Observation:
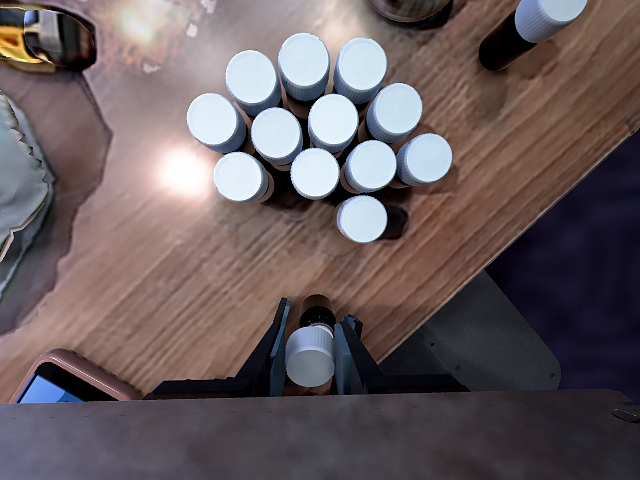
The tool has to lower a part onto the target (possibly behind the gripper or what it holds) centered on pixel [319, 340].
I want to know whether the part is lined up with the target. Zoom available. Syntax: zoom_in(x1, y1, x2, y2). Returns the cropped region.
zoom_in(260, 300, 360, 400)
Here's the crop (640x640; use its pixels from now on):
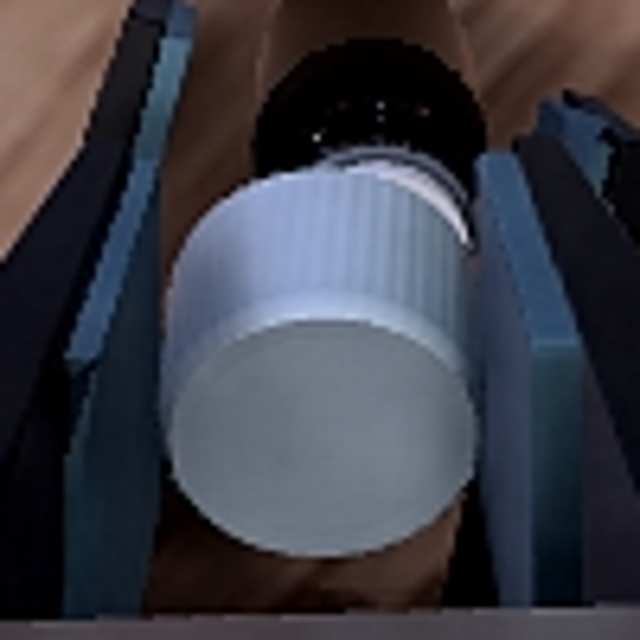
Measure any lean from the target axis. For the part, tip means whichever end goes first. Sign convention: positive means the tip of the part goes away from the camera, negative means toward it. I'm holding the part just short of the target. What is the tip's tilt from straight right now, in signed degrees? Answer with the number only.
-13
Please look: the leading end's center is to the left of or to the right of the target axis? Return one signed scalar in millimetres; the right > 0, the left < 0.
-5.0
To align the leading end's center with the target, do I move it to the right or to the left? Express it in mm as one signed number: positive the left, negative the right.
-5.0
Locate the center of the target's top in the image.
(378, 260)
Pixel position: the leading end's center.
(324, 296)
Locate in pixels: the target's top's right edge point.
(471, 255)
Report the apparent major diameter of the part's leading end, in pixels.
310
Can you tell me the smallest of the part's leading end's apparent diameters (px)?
248
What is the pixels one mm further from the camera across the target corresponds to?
10.3
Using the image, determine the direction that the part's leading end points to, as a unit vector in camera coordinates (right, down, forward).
[-0.03, -0.34, 0.94]
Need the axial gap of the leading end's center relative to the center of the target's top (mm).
6.0
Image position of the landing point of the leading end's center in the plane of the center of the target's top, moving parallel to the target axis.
(324, 261)
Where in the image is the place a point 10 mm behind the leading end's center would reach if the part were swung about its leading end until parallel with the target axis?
(325, 359)
